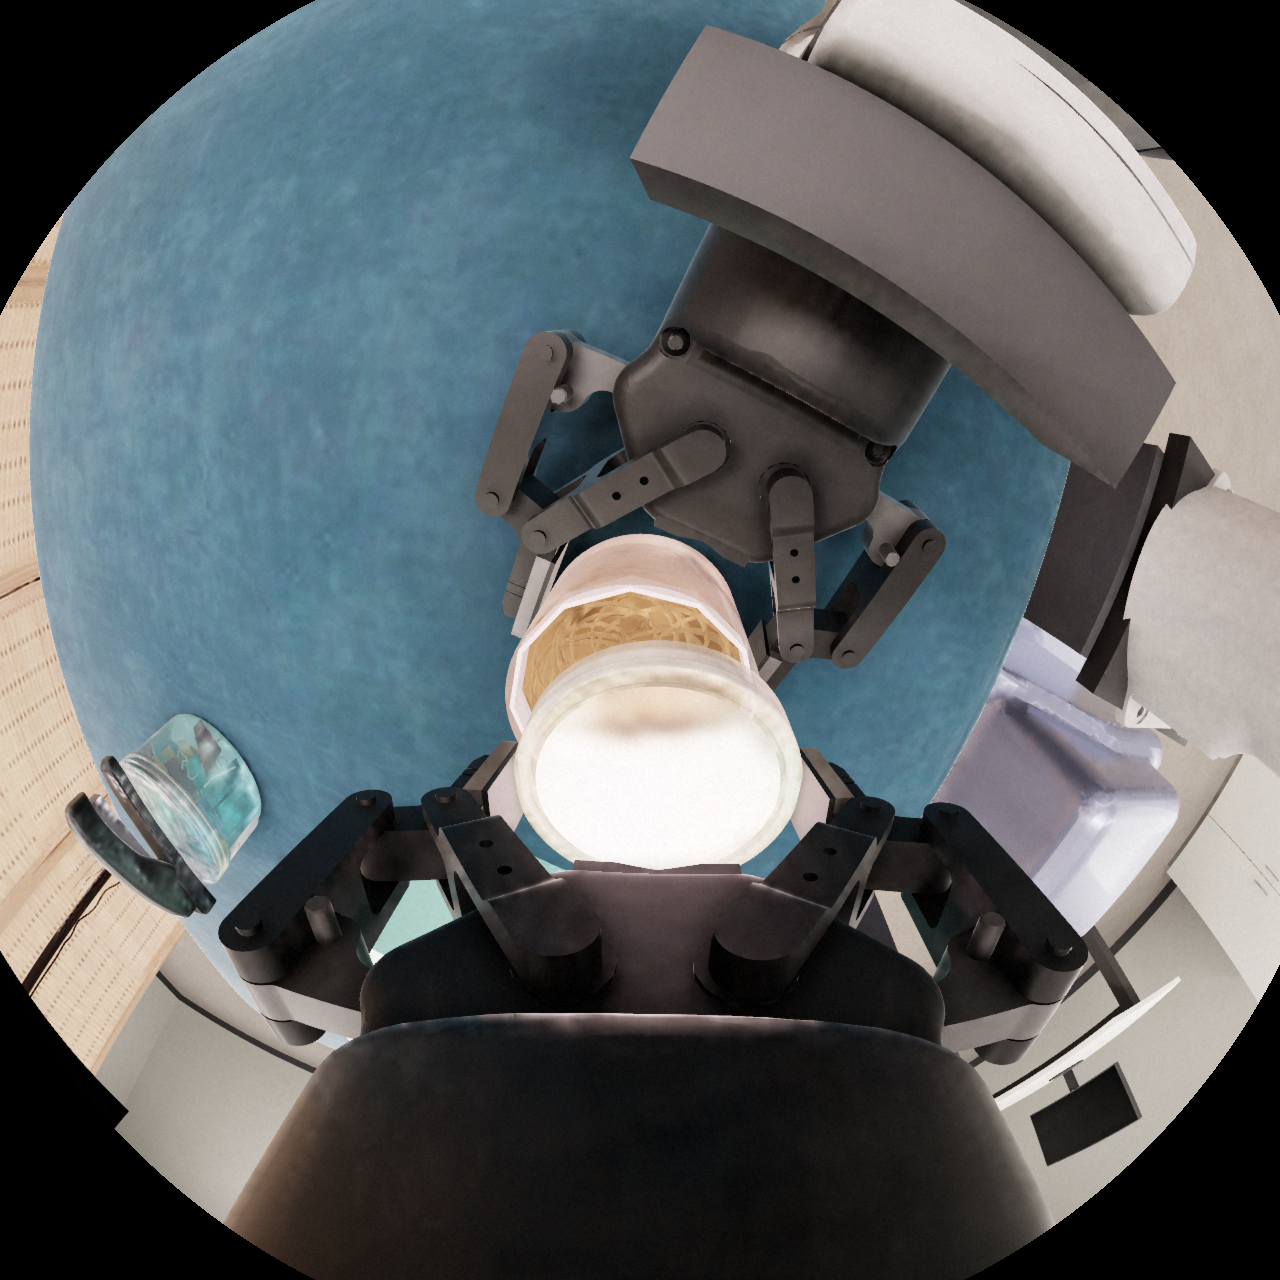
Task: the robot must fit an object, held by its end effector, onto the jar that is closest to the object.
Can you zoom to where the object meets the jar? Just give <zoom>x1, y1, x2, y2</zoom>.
<zoom>400, 460, 870, 930</zoom>
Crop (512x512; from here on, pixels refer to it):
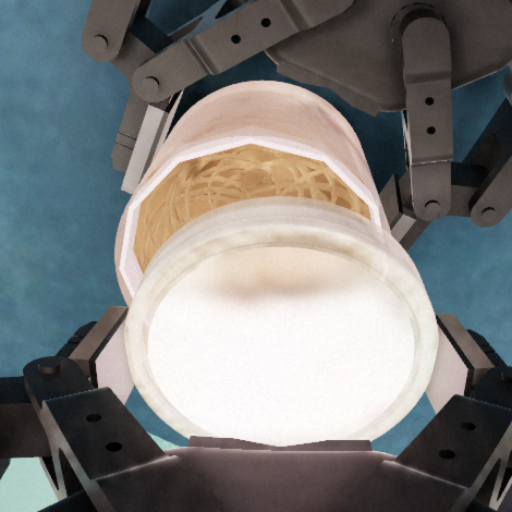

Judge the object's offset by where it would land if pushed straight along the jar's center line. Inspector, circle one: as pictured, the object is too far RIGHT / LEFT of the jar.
Right

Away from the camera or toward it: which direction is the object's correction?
Toward the camera.

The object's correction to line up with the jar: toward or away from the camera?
Toward

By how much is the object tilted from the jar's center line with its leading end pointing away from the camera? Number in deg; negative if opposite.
0

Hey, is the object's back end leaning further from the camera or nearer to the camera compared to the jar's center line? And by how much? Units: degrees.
0°

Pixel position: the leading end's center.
(281, 331)

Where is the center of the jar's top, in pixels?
(249, 270)

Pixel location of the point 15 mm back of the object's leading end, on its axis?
(280, 366)

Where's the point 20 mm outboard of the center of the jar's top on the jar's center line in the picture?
(246, 312)

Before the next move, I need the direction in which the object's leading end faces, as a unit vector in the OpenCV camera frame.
[0.04, -0.40, 0.92]

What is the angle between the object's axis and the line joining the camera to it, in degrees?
38°

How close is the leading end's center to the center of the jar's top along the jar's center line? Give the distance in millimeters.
6.2 mm

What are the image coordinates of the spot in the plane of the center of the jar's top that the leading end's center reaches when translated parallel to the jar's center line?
(280, 318)

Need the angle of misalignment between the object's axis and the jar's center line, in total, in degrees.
2°
